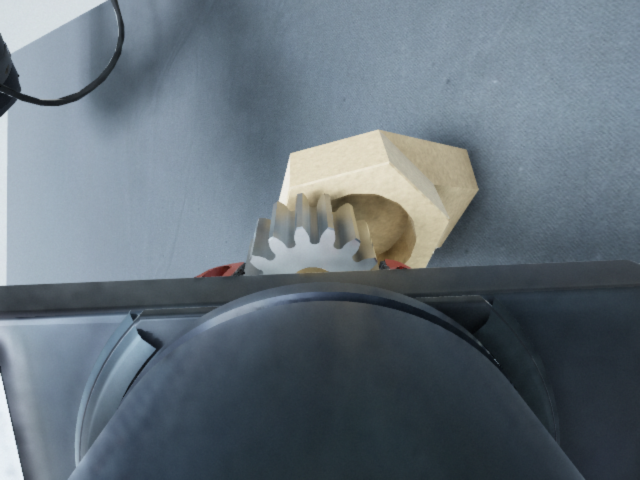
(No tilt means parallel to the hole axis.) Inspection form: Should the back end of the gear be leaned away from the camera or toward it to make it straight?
The back end should be leaned 9° away from the camera.
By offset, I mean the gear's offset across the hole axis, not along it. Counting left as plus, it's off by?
16.9 mm
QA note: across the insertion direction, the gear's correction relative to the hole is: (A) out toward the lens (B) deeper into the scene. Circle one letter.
B
